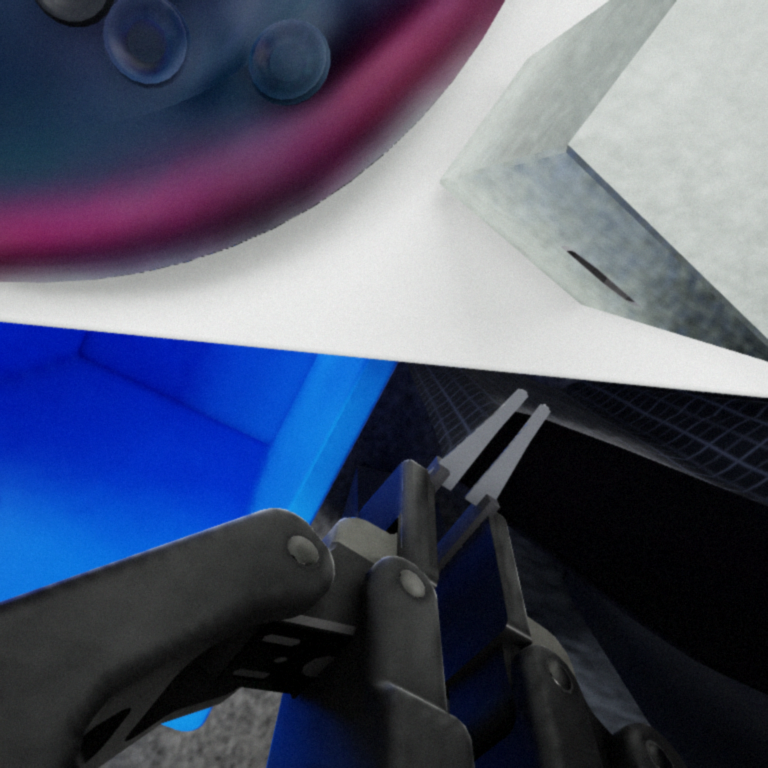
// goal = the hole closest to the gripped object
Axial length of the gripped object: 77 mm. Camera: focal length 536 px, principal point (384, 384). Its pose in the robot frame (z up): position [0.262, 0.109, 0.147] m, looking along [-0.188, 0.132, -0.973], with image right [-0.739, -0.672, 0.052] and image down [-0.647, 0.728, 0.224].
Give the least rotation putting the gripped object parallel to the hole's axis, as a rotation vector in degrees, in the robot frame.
[4, 0, -1]

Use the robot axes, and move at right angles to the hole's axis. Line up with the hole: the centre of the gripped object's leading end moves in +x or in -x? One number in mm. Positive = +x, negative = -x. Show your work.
Move right ≈ -5.5 mm, along [-0.92, -0.09, 0.38]
Move away from the camera ≈ -2.4 mm, along [-0.38, -0.04, -0.92]
x: -5.5 × -0.92 + -2.4 × -0.38 = 6.0 mm
=> 6.0

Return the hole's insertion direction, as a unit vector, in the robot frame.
[0.10, -1.00, 0.00]

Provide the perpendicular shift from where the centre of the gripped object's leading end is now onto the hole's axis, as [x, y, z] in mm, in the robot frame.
[5.9, 0.6, 0.1]

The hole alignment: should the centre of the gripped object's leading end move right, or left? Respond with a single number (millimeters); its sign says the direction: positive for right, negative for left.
-5.5

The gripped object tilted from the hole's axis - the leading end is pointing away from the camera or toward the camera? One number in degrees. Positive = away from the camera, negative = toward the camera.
-4

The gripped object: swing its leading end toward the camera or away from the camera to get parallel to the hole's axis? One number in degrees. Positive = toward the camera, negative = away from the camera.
-4
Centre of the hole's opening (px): (600, 276)
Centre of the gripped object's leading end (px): (536, 398)
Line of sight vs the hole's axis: 77 degrees
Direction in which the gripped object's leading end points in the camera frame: [0.58, -0.79, -0.21]
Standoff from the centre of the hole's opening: 27.8 mm
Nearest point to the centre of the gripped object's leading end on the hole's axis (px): (515, 382)
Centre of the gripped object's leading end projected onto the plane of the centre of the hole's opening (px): (621, 293)
